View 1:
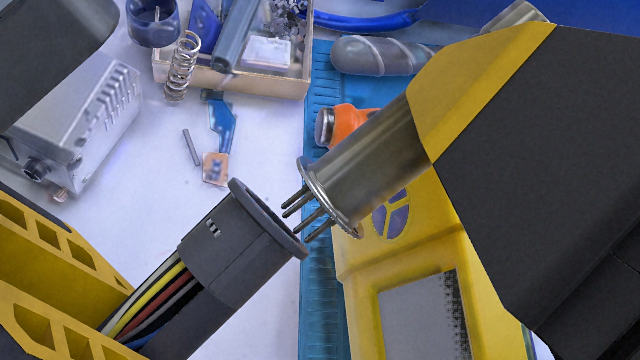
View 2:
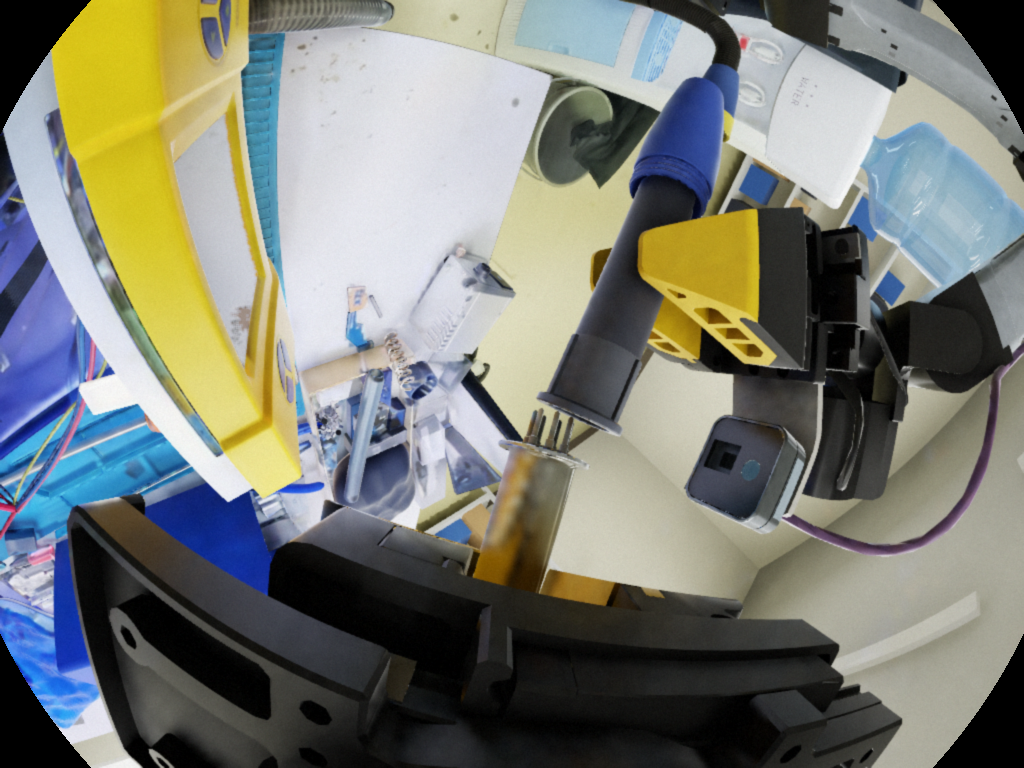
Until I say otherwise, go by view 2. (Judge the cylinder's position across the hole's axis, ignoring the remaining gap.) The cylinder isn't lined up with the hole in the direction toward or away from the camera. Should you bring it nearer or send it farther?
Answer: Farther
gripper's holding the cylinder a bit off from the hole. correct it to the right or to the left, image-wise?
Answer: to the right
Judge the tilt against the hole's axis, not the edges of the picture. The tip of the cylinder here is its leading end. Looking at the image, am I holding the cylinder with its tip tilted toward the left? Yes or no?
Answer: Yes
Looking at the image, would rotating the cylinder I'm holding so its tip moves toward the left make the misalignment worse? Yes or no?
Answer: Yes
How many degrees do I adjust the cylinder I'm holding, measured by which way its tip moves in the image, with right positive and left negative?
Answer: 10°
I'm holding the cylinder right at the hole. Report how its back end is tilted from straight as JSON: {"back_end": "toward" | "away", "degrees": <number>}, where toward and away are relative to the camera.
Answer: {"back_end": "toward", "degrees": 10}
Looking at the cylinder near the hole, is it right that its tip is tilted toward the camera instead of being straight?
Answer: No
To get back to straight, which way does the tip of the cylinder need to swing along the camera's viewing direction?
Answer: Toward the camera
